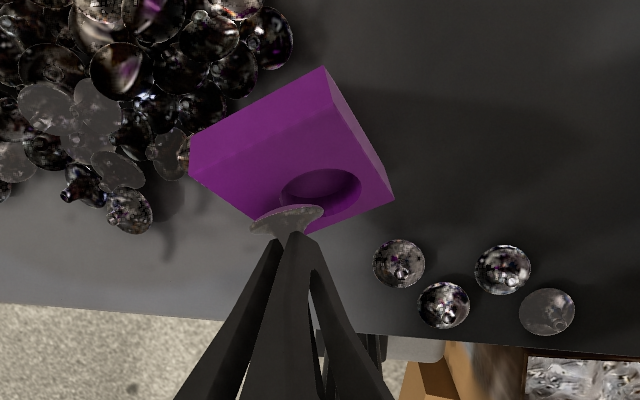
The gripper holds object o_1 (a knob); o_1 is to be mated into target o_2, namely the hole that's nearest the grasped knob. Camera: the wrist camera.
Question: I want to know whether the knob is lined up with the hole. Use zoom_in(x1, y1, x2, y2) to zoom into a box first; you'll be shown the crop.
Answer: zoom_in(140, 60, 440, 360)
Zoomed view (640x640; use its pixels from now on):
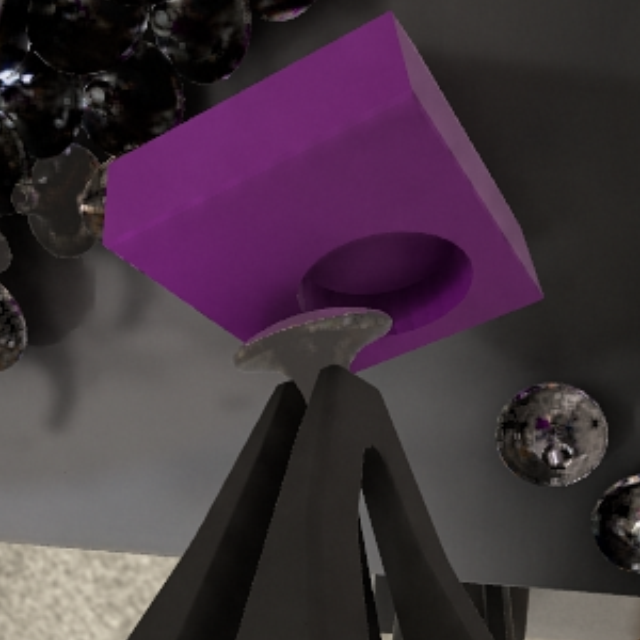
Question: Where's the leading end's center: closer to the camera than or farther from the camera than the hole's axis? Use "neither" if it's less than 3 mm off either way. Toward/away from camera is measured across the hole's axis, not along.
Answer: neither
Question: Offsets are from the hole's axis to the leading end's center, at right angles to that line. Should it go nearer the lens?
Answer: No
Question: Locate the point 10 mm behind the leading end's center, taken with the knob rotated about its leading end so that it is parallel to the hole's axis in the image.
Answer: x=312, y=362
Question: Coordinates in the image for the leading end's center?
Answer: x=307, y=316
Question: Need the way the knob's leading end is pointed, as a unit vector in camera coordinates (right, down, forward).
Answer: [-0.27, -0.94, 0.22]
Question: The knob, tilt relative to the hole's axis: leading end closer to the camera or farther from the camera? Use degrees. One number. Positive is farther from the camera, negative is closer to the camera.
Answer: -21
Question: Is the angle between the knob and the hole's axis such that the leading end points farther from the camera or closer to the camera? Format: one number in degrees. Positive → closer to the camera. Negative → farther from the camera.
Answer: 21
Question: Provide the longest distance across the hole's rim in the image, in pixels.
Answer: 177 px
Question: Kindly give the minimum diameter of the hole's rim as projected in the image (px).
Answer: 102 px
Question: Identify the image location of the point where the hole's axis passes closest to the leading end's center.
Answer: x=390, y=308
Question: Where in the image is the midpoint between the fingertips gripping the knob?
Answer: x=328, y=383
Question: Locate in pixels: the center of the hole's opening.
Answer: x=386, y=289
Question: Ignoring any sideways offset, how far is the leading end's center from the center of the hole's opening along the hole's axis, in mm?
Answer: 4.4 mm
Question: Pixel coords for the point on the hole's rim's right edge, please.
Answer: x=473, y=275
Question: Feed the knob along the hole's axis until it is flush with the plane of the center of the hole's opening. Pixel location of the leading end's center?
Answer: x=304, y=297
